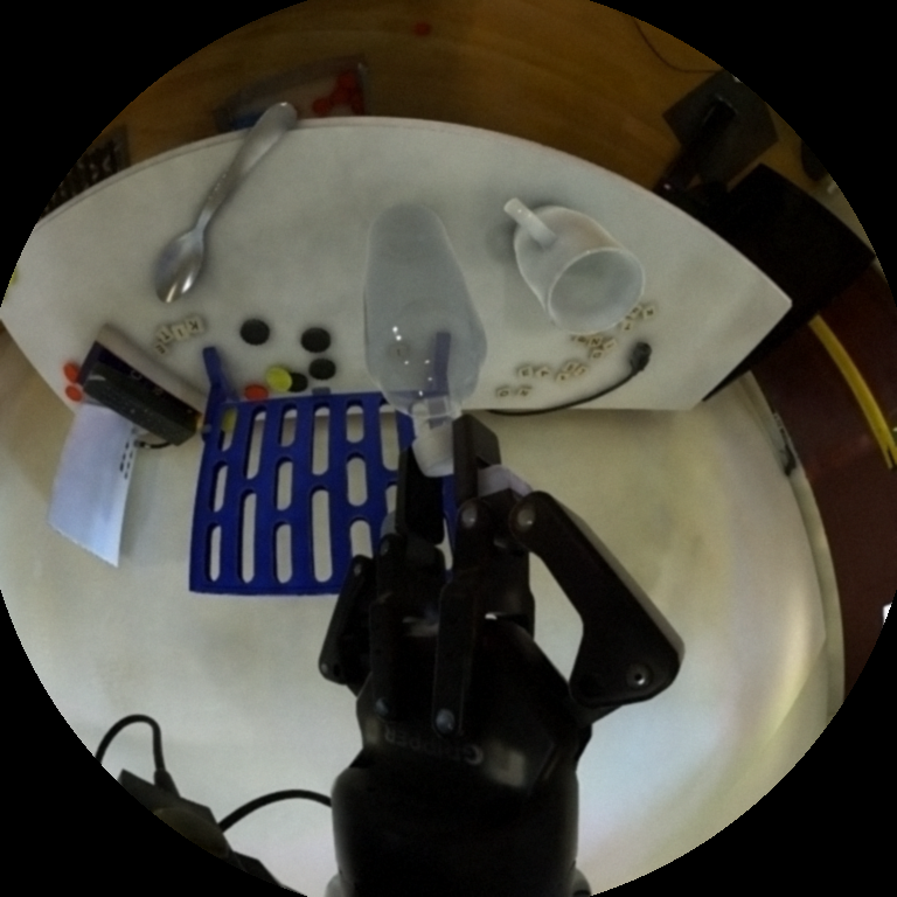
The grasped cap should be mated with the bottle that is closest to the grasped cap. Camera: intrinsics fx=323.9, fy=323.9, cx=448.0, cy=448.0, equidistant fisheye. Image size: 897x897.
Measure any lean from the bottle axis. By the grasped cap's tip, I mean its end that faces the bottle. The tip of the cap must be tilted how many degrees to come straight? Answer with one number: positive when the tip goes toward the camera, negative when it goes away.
-9°

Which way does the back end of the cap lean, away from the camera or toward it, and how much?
Away from the camera, 9 degrees.

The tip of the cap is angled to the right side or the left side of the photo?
It is angled to the left side.

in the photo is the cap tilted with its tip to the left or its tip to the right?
left

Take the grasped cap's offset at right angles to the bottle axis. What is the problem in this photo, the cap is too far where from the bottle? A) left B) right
B

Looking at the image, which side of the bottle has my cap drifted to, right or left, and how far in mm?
Right, 1.6 mm

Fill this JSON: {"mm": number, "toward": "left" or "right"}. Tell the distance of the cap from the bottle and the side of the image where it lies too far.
{"mm": 1.6, "toward": "right"}
